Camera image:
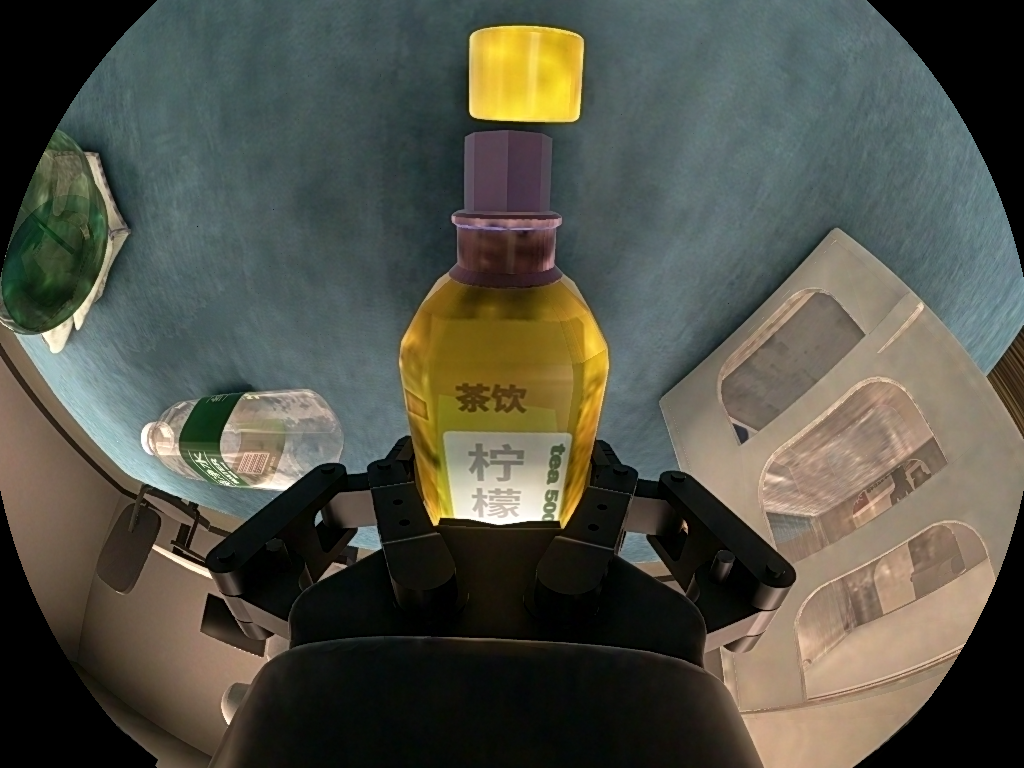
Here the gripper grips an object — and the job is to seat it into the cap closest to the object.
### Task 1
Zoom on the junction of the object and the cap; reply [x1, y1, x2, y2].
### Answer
[370, 10, 720, 360]
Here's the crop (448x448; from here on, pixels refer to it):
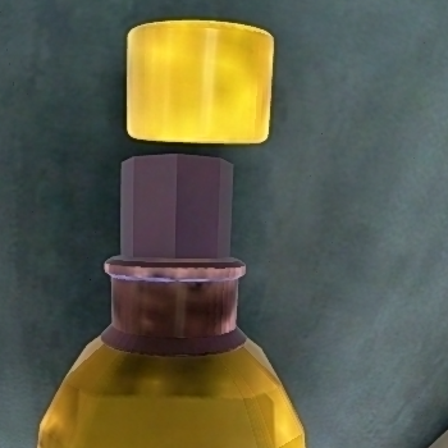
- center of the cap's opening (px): (197, 137)
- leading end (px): (177, 161)
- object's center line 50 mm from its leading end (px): (173, 370)
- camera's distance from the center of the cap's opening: 10.7 cm
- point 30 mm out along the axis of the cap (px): (193, 259)
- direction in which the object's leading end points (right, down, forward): [0.02, -0.85, -0.53]
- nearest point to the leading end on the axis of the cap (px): (196, 161)
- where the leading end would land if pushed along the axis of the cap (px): (177, 136)
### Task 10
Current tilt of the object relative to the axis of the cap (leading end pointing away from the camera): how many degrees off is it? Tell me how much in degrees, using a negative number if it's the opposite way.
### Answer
15
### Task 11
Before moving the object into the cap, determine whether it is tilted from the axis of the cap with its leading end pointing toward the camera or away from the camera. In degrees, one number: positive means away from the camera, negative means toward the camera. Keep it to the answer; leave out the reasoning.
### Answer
15
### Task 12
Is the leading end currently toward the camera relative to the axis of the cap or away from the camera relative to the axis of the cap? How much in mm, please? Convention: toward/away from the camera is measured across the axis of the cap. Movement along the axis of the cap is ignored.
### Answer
Can't tell exactly from this view: somewhere between 5.0 mm toward and 10.0 mm away. I'd look again from closer, or from another side.
